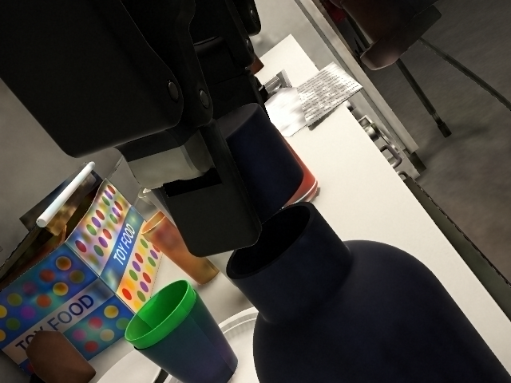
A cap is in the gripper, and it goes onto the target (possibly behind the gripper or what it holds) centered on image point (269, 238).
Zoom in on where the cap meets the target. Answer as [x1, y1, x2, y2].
[140, 100, 340, 300]
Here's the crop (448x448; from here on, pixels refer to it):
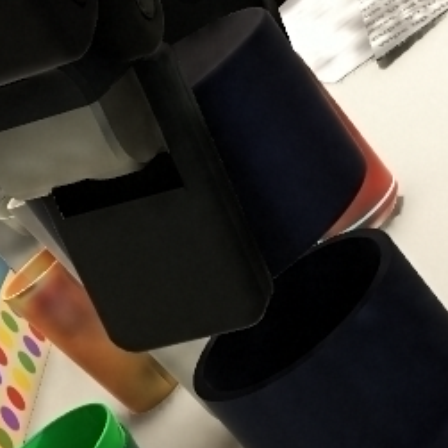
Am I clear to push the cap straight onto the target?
No. Tilt the cap's top 4° left, pivoting on its lower end. Move the cap 1.3 mm left and 1.2 mm farther from the camera. Then slide it straight on.
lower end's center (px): [243, 242]
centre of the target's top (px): [289, 310]
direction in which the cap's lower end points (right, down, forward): [0.55, 0.78, 0.28]
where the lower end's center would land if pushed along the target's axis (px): [298, 307]
